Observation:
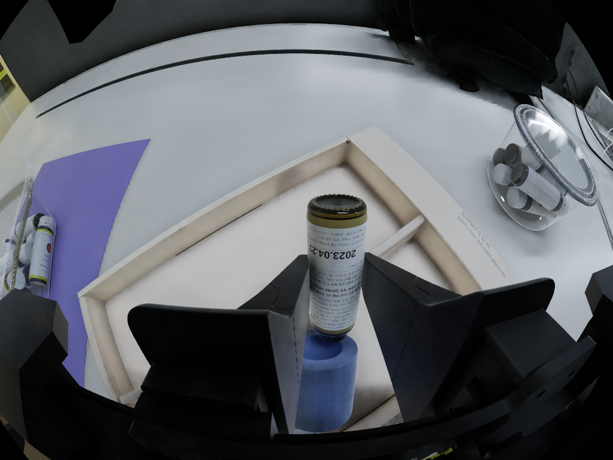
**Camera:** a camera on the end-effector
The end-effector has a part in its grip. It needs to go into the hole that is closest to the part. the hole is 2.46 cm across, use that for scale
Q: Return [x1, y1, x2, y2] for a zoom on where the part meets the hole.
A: [170, 100, 450, 380]
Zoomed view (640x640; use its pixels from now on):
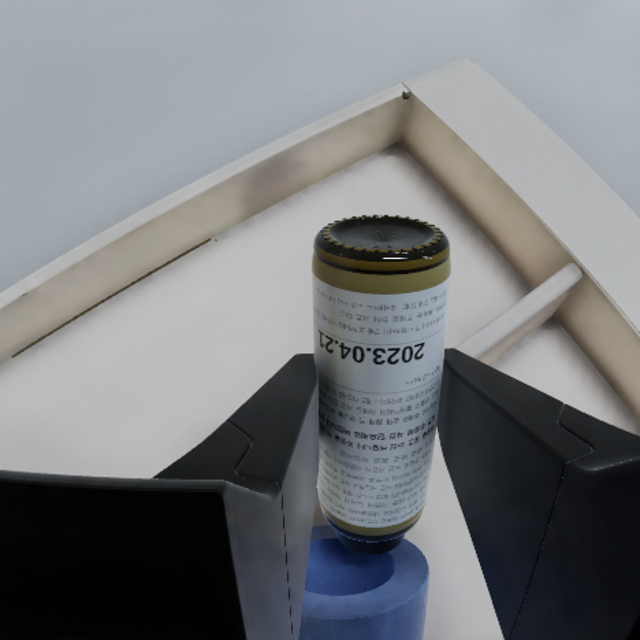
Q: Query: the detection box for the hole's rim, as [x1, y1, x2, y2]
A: [280, 538, 395, 595]
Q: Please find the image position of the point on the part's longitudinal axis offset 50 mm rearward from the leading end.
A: [379, 337]
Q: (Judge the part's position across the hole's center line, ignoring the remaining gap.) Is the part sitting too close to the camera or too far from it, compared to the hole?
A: Too far
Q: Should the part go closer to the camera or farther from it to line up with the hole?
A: Closer
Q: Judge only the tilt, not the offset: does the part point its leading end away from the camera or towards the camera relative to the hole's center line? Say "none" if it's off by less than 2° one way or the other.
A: Away
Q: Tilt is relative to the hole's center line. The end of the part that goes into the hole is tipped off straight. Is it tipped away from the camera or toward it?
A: away
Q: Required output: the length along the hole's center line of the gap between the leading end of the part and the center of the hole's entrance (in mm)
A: 3.3 mm
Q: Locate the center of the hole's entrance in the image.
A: [338, 564]
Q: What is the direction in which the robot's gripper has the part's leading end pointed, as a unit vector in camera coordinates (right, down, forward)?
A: [0.03, 0.91, 0.41]
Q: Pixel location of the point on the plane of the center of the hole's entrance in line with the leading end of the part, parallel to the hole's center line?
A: [370, 541]
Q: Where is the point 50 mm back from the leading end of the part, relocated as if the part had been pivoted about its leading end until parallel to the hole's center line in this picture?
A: [372, 311]
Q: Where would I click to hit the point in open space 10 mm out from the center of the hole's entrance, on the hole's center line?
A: [338, 524]
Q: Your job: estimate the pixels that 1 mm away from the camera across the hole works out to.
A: 2.3
